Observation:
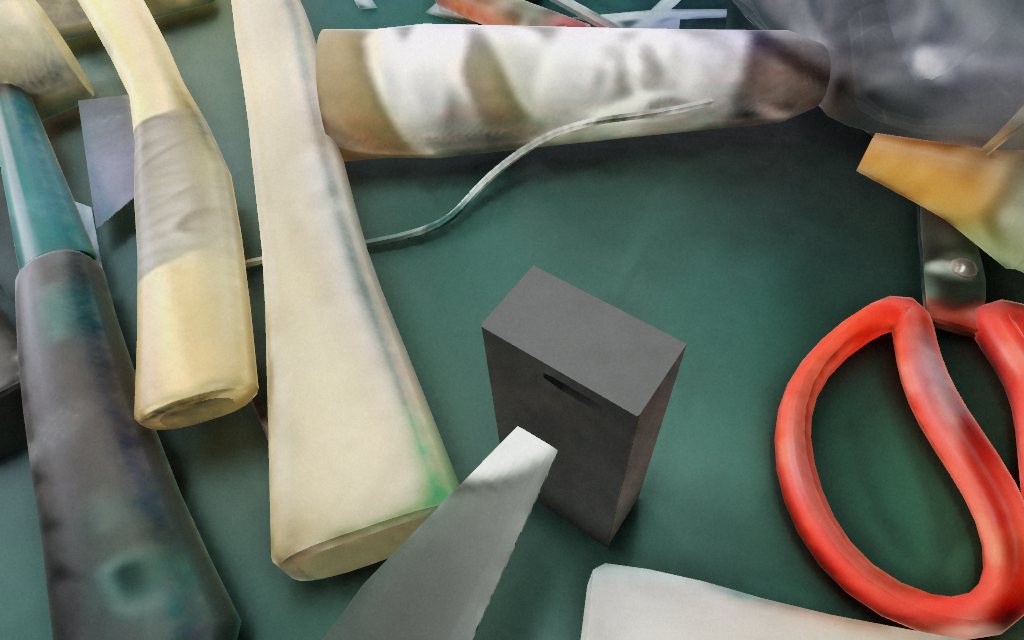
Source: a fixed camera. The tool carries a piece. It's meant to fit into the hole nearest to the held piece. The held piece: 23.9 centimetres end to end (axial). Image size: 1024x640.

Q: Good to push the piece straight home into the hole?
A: No. Swing the piece's back end 4° to the left and 2° nearer to the camera, pivoting on its leading end. Then slide it straight in.
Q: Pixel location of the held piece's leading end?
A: (537, 438)
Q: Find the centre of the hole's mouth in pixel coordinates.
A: (571, 392)
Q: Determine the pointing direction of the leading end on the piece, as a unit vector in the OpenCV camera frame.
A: [0.53, -0.74, 0.42]
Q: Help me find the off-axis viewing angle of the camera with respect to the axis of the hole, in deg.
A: 65
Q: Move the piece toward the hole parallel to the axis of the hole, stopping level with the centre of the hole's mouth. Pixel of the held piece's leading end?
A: (571, 392)
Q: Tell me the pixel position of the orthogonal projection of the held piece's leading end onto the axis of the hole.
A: (537, 438)
